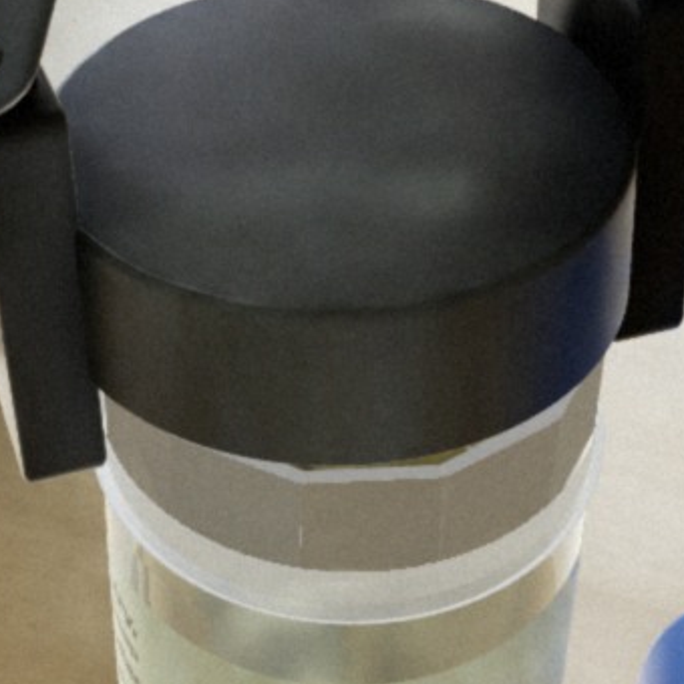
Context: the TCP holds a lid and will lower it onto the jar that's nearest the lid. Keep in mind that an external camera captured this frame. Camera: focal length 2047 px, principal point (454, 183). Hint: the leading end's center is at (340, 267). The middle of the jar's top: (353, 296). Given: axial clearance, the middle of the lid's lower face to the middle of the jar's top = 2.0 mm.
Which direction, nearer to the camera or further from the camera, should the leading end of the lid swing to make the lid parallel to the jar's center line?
further
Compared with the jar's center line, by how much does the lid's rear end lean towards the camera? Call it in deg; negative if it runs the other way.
-4
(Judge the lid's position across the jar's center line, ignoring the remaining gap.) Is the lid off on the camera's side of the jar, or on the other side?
the other side
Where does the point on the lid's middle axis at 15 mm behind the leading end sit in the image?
(338, 127)
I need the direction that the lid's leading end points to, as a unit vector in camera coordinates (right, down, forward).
[-0.02, 0.82, 0.58]
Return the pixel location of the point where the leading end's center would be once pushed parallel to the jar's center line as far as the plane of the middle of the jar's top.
(340, 284)
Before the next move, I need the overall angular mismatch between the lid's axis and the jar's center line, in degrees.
4 degrees
